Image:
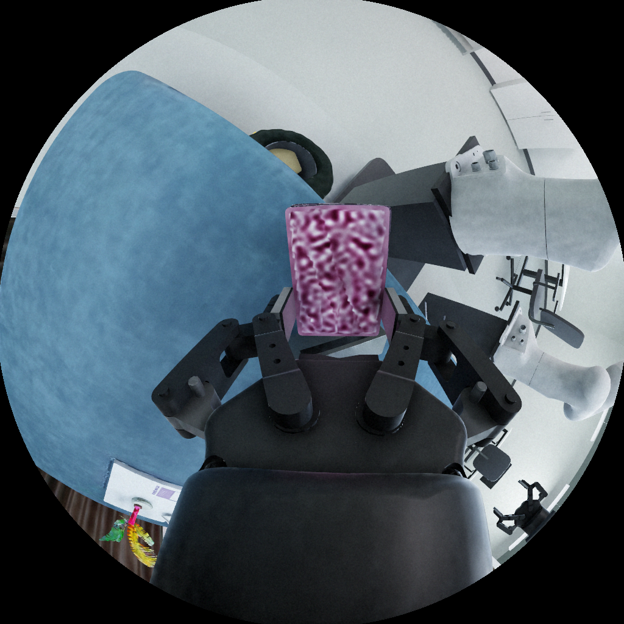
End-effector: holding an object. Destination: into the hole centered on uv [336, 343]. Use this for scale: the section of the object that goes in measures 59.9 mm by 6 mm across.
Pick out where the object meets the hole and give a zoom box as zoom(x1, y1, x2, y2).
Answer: zoom(170, 90, 470, 390)
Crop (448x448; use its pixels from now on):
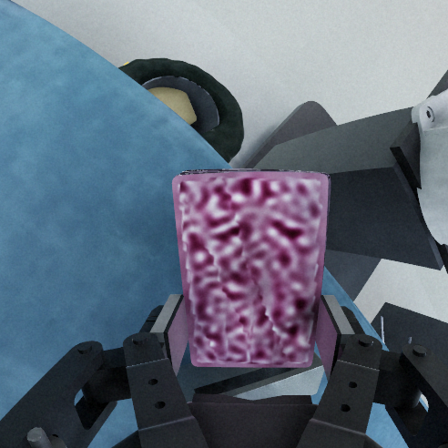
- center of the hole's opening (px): (249,378)
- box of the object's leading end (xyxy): [192, 359, 308, 368]
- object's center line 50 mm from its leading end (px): (253,268)
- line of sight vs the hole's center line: 43°
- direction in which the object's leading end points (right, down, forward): [0.05, 0.85, 0.53]
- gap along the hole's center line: 0.0160 m
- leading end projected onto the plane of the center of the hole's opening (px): (248,385)
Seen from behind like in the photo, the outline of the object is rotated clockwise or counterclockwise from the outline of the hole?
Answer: clockwise
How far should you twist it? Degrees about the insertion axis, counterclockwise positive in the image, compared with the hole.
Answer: +28
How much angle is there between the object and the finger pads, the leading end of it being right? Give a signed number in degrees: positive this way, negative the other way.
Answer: -1
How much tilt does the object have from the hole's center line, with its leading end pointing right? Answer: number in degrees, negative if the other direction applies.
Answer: +4
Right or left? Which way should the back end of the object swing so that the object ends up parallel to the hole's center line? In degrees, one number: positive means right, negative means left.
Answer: +4
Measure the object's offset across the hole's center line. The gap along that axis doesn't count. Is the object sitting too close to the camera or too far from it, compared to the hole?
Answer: Too close
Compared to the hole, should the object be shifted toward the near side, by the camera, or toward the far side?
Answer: Toward the far side, 5.5 mm.
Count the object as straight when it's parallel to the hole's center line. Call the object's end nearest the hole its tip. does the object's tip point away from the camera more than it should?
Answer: no
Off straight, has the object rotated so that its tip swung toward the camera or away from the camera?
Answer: Toward the camera
